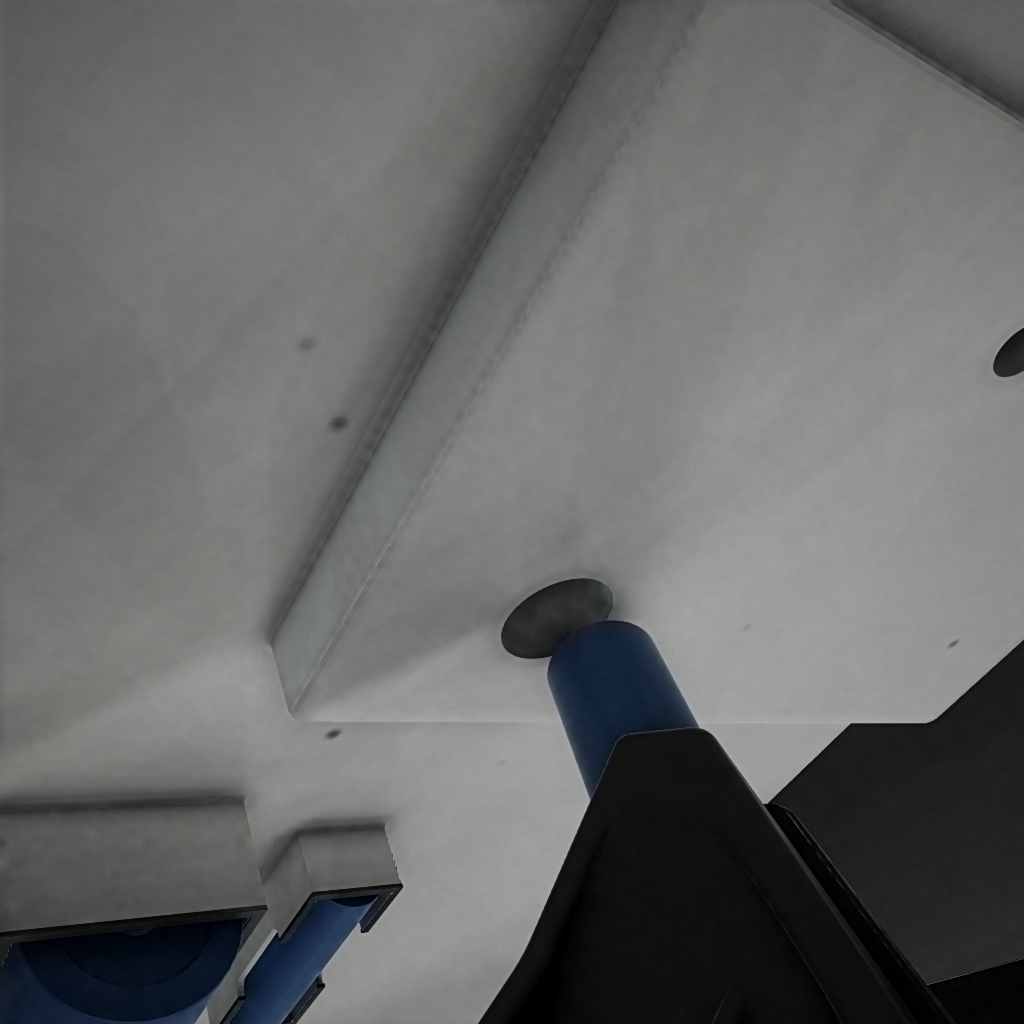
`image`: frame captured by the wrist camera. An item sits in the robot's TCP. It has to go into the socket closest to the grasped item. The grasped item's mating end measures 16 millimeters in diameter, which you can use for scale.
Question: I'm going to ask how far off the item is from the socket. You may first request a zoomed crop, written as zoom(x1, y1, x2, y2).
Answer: zoom(370, 480, 670, 780)
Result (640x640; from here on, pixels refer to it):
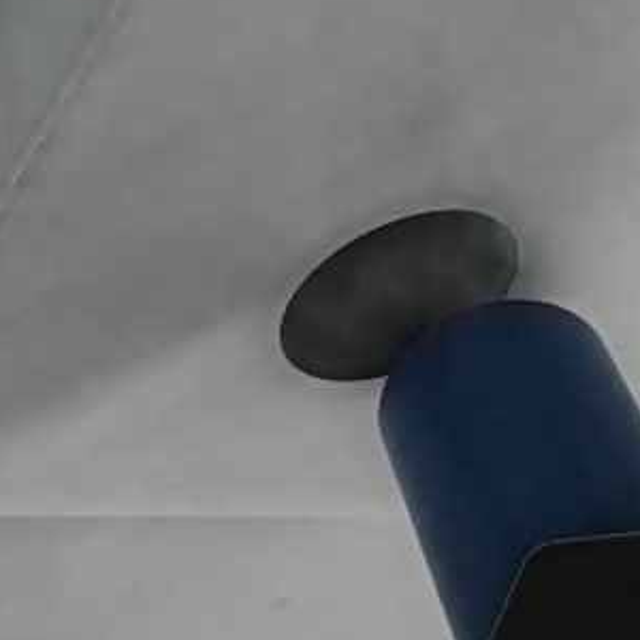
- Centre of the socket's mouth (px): (401, 299)
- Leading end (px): (494, 396)
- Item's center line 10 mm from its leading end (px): (538, 494)
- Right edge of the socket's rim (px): (515, 241)
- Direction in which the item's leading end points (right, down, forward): [-0.19, -0.48, 0.86]
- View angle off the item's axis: 40.7°
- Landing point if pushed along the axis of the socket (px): (452, 314)
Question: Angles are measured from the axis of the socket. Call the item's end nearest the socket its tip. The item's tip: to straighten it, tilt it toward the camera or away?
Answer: Toward, by 19.6°.
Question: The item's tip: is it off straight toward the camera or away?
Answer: Away, by 19.6°.
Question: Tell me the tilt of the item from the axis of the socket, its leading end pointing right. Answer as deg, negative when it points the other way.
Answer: 2.6
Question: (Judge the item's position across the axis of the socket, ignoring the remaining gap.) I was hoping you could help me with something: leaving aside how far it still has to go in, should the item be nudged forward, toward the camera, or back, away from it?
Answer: forward
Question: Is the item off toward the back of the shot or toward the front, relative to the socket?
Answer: Toward the back
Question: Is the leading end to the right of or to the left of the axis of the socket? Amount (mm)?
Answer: 3 mm right
